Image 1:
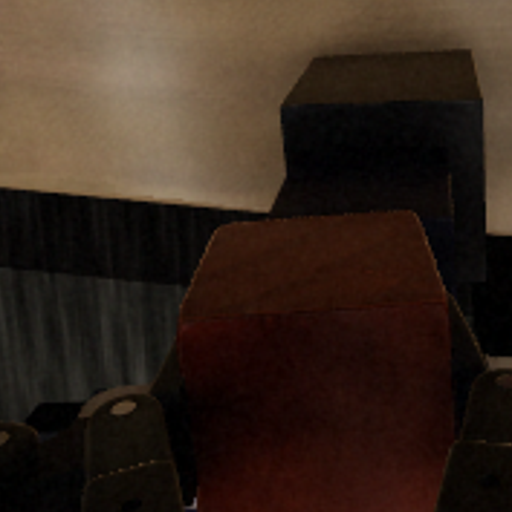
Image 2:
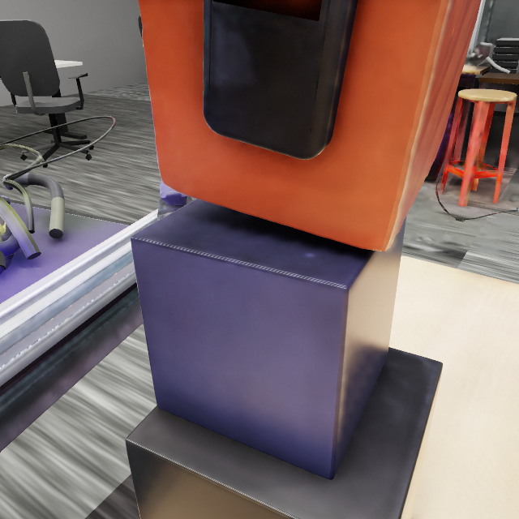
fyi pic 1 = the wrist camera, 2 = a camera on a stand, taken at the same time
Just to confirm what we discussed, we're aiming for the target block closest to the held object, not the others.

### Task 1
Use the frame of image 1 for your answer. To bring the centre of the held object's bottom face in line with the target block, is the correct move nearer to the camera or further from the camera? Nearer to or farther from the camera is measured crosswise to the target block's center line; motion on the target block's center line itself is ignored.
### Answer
further
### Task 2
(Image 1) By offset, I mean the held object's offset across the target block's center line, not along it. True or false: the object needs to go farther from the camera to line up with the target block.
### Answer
True
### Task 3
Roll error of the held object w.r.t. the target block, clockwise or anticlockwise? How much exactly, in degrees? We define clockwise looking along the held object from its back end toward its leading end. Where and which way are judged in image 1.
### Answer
anticlockwise, 1°
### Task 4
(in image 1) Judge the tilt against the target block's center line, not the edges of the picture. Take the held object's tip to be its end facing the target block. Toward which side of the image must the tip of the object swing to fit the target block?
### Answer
Right
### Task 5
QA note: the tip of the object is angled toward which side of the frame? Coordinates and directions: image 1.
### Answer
Left
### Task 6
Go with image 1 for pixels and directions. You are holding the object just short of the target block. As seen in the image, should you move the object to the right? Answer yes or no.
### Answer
Yes
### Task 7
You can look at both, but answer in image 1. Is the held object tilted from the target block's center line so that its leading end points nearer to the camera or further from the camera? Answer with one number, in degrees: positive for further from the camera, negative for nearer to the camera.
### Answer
9
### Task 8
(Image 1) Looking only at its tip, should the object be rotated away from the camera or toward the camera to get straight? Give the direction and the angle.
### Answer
Toward the camera, 9°
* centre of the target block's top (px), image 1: (362, 301)
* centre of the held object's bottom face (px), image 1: (324, 309)
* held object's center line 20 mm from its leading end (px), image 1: (324, 350)
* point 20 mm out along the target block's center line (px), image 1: (354, 350)
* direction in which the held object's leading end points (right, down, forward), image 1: [0.02, -0.15, 0.99]
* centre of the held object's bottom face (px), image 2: (310, 169)
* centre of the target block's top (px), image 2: (280, 215)
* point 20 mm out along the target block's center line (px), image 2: (280, 128)
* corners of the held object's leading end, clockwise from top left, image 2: (159, 189), (262, 113), (439, 153), (386, 259)
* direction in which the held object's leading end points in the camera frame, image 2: [-0.02, 0.78, 0.62]
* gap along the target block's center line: 9 mm
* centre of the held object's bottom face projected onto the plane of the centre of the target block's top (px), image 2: (308, 205)
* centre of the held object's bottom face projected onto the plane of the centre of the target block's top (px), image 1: (329, 289)
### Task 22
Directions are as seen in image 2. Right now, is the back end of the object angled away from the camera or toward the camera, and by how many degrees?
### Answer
Toward the camera, 11 degrees
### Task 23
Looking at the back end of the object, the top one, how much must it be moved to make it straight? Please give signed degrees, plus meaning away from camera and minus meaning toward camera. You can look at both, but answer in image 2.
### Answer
+11°
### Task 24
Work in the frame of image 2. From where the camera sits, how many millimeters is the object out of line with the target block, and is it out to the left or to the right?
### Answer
7 mm, to the right
